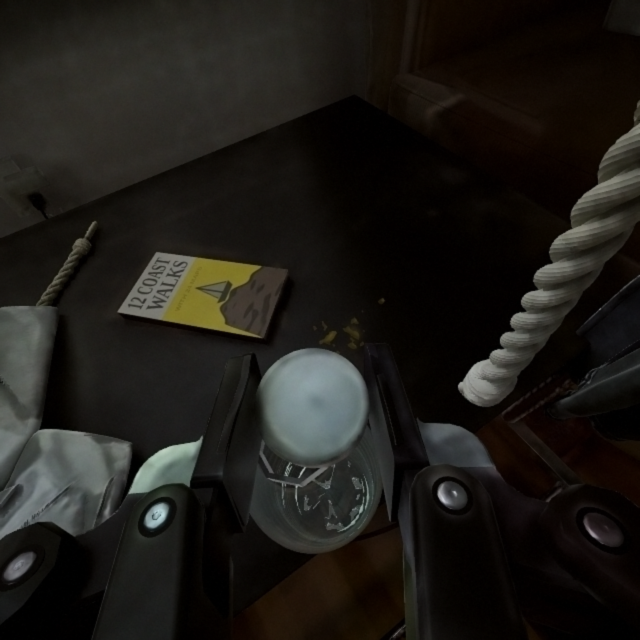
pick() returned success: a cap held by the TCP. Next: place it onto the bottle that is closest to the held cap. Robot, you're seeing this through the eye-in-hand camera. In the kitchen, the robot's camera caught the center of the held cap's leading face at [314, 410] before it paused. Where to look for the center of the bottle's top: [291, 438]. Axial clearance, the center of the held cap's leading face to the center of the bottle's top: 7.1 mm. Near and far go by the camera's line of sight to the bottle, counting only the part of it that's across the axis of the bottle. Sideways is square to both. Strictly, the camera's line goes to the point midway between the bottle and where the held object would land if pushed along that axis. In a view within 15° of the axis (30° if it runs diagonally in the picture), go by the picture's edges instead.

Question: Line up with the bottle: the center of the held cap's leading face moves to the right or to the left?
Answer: left

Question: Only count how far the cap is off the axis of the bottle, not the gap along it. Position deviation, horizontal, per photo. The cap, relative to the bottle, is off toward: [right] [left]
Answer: Right

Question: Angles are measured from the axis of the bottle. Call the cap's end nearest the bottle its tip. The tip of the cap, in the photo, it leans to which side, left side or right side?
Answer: right

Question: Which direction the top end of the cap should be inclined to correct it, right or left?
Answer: It should be inclined to the right.

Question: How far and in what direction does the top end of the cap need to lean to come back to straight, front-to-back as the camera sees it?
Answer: 4.5° away from the camera

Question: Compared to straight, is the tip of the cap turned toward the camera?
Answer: No
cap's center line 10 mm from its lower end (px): [311, 402]
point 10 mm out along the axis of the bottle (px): [285, 430]
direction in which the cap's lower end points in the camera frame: [0.08, 0.45, 0.89]
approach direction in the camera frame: [0.08, 0.53, 0.84]
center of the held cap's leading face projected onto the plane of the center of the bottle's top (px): [317, 417]
